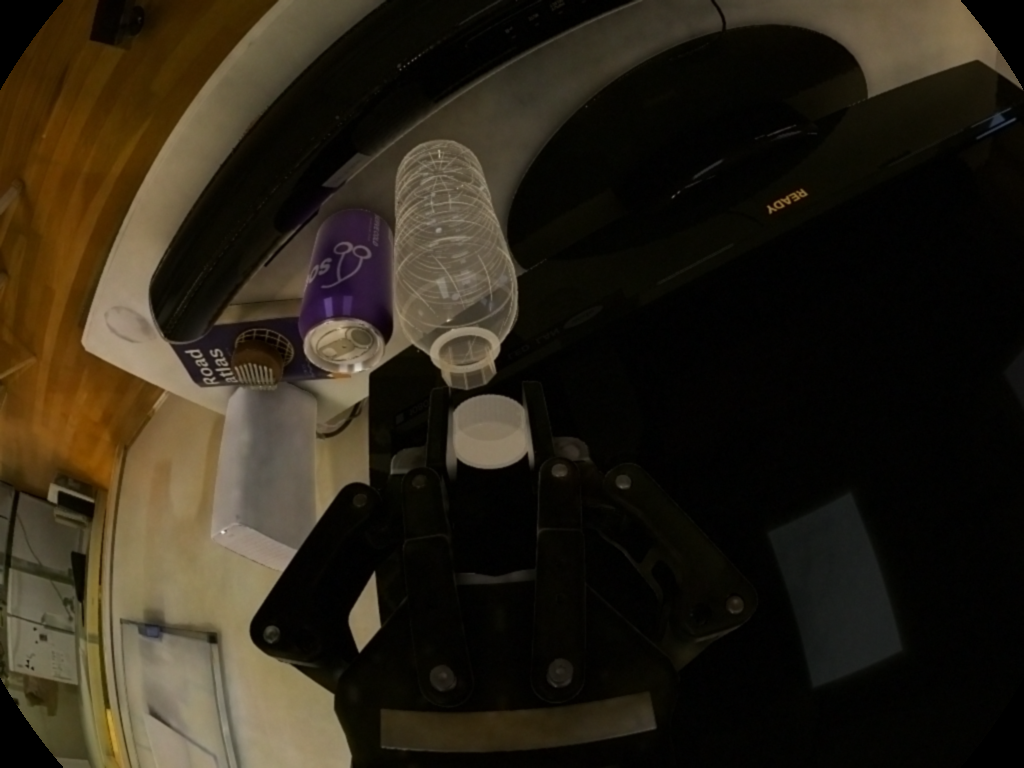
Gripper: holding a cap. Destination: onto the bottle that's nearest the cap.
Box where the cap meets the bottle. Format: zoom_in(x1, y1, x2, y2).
zoom_in(390, 260, 580, 450)
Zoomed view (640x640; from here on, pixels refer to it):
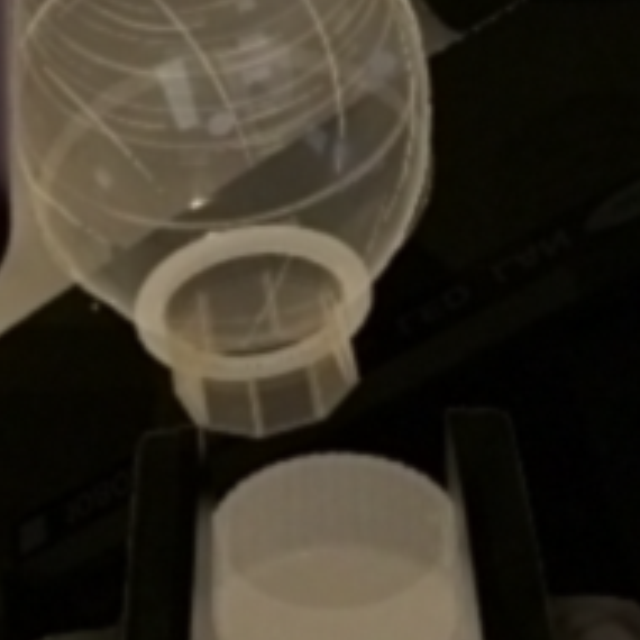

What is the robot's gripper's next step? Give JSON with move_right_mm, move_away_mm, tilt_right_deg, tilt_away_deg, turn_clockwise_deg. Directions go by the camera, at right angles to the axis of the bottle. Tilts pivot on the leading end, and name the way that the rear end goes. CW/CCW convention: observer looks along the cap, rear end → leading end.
{"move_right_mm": -4.6, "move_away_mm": 6.5, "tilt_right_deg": 7, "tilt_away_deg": 14, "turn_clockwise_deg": 0}

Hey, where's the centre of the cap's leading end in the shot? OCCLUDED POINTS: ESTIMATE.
(334, 540)

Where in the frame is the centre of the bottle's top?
(268, 387)

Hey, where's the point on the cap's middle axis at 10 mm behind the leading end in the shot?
(338, 609)

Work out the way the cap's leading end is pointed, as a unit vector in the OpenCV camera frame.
[-0.07, -0.69, 0.72]

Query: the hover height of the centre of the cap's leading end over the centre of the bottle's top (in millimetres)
27 mm

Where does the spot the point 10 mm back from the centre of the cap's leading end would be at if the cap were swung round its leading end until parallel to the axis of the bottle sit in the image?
(350, 618)

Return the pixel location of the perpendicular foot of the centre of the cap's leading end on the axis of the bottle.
(301, 572)
